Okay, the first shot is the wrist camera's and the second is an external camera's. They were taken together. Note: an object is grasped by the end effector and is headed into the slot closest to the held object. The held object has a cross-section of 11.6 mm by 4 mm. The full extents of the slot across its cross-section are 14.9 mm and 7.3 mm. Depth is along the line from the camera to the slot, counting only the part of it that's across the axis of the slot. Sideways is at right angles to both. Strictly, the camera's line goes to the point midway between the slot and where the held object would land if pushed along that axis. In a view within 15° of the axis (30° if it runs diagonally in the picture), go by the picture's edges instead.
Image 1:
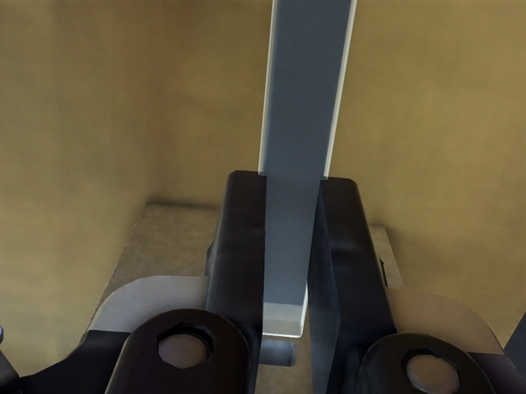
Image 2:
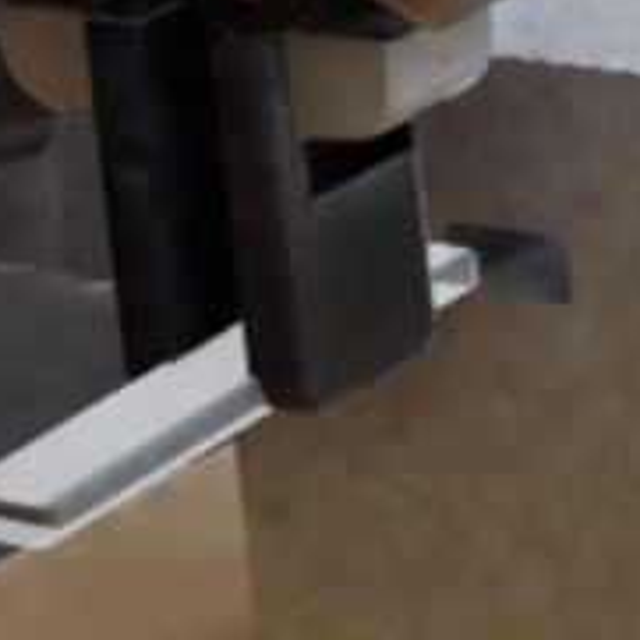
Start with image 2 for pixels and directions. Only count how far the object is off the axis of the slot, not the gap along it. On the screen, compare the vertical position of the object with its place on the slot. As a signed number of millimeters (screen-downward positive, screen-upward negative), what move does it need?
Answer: +4.2 mm
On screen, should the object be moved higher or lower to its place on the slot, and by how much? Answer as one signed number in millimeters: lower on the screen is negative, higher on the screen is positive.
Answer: -4.2 mm
